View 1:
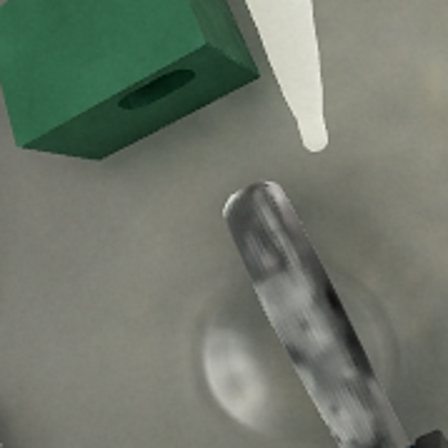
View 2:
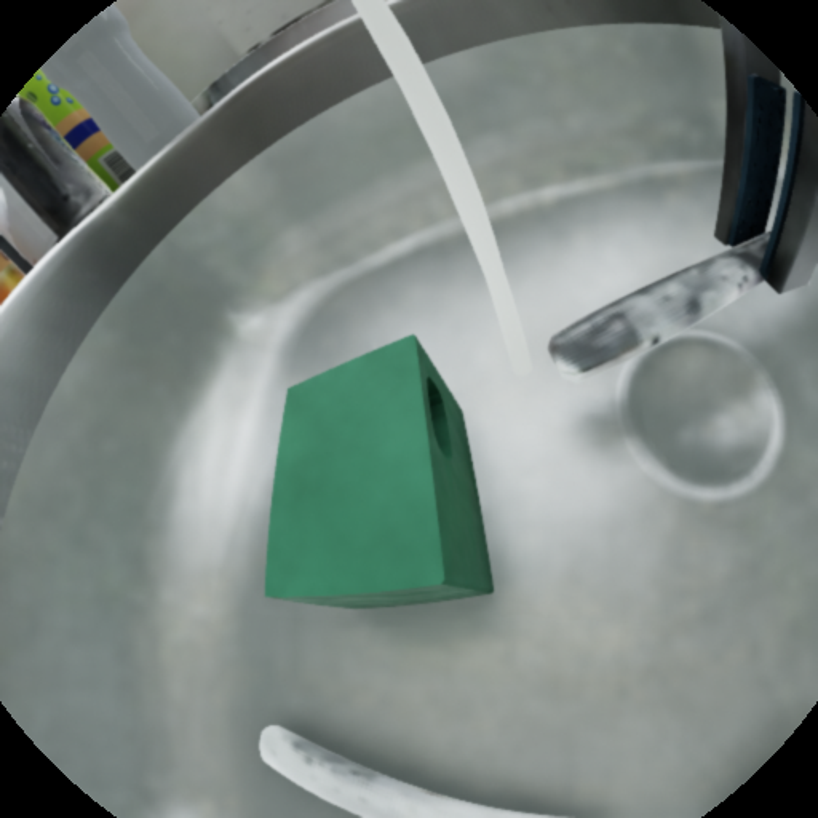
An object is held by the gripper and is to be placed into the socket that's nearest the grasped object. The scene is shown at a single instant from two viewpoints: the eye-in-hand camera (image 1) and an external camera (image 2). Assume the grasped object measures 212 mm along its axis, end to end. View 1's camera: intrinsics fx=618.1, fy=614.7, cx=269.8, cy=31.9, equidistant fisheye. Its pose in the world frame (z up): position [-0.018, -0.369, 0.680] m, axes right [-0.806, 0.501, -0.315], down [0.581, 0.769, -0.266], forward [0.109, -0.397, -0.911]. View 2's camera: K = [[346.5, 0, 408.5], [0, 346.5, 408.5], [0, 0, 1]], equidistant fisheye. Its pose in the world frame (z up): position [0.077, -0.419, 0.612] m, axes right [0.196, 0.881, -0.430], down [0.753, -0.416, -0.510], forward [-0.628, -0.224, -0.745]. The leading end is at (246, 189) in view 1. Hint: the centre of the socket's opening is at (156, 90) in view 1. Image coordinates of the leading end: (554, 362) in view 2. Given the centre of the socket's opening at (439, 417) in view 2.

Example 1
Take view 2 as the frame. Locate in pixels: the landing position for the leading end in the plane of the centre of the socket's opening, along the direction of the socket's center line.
(444, 400)

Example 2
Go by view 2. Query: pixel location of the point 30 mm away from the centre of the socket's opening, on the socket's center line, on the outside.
(562, 375)

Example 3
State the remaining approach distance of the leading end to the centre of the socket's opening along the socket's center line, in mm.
30.7 mm

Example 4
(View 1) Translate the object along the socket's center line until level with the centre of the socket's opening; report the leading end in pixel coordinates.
(200, 78)

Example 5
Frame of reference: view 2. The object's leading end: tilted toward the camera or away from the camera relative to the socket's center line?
Away

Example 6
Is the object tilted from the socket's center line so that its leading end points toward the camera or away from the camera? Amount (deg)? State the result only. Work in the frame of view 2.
Away, 2°

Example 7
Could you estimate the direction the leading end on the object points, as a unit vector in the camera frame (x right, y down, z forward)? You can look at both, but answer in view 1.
[-0.42, -0.77, 0.48]

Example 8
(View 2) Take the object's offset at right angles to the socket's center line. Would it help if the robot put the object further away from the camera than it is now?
No

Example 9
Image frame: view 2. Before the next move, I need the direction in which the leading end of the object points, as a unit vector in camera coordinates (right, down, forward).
[-0.85, 0.42, 0.33]

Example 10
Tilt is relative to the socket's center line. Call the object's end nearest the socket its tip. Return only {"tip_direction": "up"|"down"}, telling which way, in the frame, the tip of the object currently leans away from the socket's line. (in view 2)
{"tip_direction": "down"}

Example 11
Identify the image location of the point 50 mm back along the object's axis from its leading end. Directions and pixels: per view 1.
(340, 380)

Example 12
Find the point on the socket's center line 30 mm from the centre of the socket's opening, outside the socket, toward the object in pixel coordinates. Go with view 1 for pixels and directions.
(199, 202)

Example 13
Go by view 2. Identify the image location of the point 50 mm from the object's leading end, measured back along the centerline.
(703, 288)
